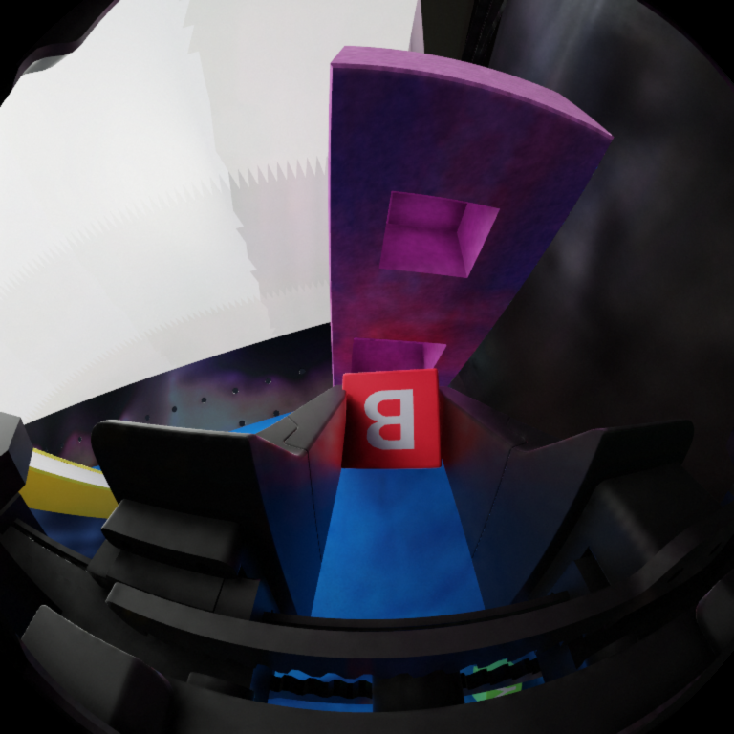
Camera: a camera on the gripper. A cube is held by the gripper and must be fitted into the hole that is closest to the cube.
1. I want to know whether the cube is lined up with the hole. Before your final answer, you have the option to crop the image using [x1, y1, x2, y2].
[270, 320, 490, 540]
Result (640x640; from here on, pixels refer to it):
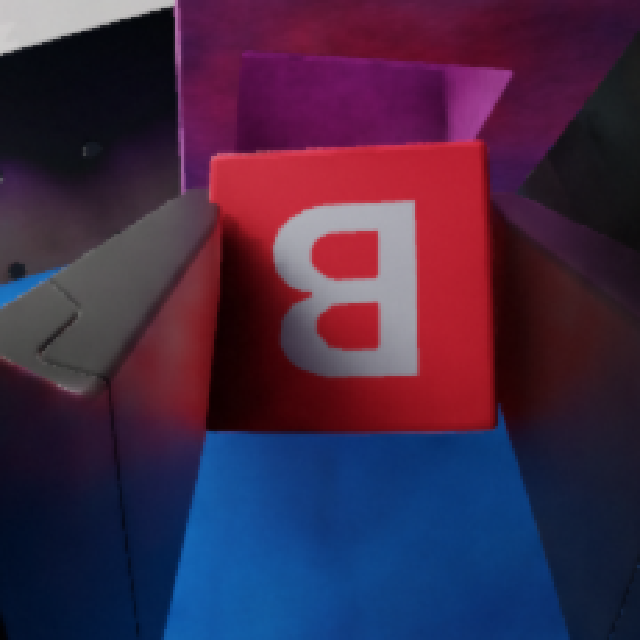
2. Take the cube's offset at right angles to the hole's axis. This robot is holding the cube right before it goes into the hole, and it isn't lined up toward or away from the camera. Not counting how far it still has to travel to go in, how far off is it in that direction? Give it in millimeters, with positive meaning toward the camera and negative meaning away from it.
+2.4 mm
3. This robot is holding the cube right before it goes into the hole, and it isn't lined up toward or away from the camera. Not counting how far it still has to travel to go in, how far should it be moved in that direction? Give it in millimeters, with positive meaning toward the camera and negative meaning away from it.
-2.4 mm
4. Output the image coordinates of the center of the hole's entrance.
[360, 122]
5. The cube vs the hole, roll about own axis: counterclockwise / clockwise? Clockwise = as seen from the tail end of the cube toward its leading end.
counterclockwise
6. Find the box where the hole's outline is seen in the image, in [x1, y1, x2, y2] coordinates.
[232, 50, 515, 178]
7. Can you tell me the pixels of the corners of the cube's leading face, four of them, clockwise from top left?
[208, 152], [487, 137], [486, 206], [268, 216]
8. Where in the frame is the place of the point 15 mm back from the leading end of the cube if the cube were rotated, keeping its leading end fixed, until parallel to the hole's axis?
[363, 303]
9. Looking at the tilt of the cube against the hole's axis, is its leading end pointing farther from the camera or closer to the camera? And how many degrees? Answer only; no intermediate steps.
7.5° closer
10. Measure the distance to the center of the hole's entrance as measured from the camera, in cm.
11.8 cm
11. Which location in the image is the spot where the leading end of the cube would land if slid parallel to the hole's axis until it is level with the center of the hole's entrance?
[362, 113]
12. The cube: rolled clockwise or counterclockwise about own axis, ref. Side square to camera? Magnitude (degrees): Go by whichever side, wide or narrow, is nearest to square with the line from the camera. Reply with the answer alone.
6.8° counterclockwise
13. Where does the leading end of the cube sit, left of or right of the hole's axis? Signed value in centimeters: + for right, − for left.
0.02
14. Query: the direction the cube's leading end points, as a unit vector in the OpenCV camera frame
[0.01, -0.95, 0.32]
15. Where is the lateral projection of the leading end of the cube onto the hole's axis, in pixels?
[361, 190]
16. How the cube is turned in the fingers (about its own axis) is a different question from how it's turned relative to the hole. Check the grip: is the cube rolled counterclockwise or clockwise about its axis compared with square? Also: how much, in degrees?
12.6° counterclockwise
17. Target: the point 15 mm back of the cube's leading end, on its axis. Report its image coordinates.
[364, 306]
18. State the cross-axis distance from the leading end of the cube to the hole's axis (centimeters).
0.24
